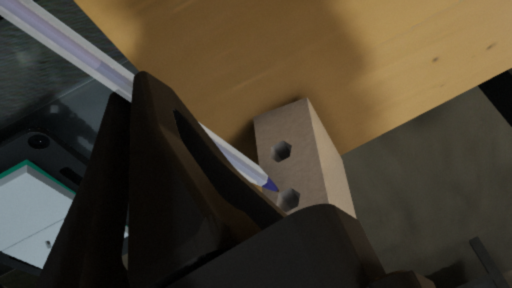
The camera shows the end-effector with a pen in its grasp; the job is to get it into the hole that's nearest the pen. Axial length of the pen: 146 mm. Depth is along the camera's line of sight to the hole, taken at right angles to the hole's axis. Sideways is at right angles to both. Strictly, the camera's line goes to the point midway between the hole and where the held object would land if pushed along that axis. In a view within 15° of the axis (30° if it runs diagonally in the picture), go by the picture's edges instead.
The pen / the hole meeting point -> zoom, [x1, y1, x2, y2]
[220, 140, 320, 240]
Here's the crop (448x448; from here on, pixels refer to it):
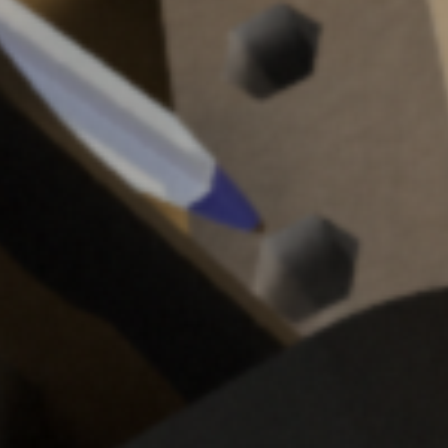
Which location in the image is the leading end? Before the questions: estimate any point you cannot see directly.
[261, 229]
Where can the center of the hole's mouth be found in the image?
[305, 268]
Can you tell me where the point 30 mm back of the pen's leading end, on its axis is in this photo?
[82, 104]
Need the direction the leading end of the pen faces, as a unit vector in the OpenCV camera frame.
[0.53, 0.41, 0.74]
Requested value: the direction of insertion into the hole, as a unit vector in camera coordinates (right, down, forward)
[0.40, 0.53, 0.75]
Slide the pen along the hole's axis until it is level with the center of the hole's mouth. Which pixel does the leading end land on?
[278, 250]
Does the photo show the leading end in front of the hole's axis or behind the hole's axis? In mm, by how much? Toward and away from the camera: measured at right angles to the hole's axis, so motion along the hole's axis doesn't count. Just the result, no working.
Behind, 3.5 mm
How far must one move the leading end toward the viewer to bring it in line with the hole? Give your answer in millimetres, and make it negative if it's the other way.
3.5
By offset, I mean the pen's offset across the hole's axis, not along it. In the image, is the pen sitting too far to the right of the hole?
No
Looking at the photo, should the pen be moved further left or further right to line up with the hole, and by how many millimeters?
Further right, 0.9 mm
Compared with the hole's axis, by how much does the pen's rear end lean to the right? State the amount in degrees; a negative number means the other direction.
-9.7
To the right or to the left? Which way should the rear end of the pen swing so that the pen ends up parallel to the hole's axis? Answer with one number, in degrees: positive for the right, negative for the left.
9.7
